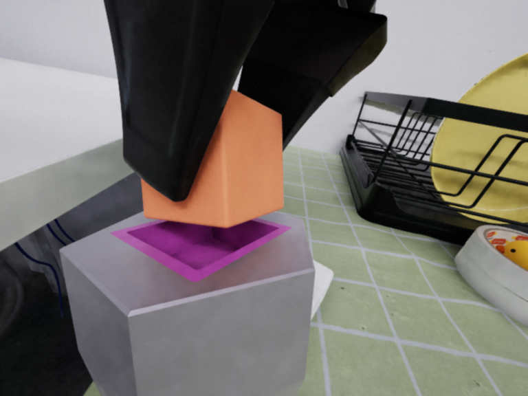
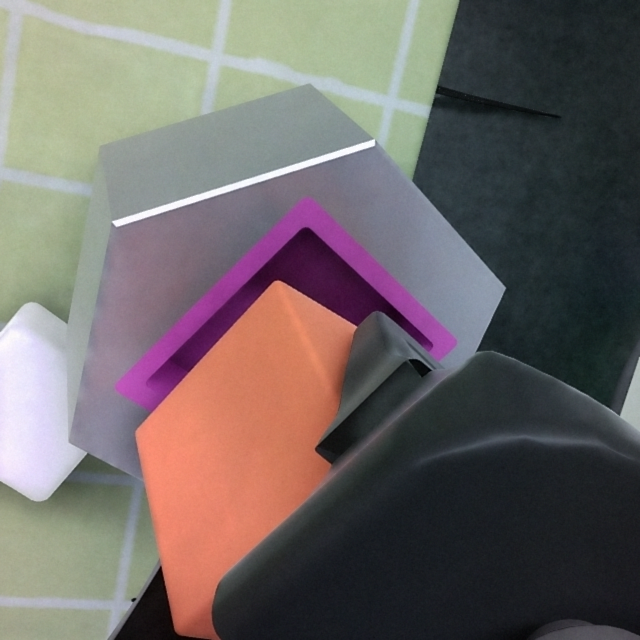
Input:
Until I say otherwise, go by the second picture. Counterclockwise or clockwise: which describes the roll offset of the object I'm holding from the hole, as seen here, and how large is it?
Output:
Counterclockwise, 6°.
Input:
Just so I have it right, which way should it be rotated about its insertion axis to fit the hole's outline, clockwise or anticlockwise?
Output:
Clockwise
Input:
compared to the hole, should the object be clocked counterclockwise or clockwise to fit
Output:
clockwise
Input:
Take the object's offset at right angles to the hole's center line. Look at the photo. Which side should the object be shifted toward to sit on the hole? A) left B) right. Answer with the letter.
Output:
B
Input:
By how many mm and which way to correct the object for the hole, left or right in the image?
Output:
5 mm right
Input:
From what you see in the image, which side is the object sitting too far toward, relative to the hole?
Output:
The left
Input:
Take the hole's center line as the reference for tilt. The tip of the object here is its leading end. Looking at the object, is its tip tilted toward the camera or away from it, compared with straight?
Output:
toward
